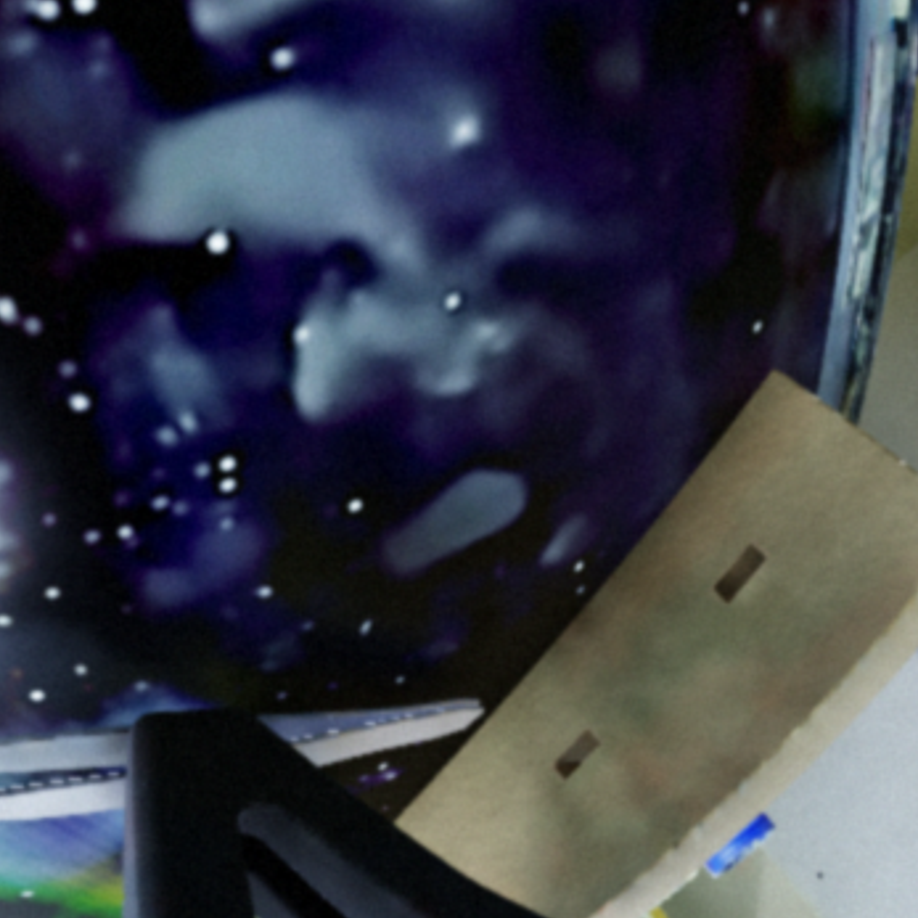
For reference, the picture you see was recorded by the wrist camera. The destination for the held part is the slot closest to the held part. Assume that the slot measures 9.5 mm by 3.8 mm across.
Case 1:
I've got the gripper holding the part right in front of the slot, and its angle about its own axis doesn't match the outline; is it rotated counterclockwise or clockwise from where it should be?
It's rotated 8° clockwise from where it should be.
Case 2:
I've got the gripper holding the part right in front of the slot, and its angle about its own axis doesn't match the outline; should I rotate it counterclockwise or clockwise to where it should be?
Rotate it 8° counterclockwise.
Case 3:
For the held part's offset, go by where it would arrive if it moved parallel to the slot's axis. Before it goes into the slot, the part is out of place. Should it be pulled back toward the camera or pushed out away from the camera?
Pulled back
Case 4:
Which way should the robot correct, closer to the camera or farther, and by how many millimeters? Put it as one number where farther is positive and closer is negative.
-10 mm
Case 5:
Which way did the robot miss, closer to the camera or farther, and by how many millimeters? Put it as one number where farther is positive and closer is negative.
+10 mm
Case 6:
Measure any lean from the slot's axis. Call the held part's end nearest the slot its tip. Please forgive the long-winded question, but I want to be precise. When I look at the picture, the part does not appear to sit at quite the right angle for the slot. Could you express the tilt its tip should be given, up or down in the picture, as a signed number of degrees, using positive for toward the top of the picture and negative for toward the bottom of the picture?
-9°
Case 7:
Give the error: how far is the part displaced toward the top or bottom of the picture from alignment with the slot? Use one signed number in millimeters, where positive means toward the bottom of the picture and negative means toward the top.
-7 mm
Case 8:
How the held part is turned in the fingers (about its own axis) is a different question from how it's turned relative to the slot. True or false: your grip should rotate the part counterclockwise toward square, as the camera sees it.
True
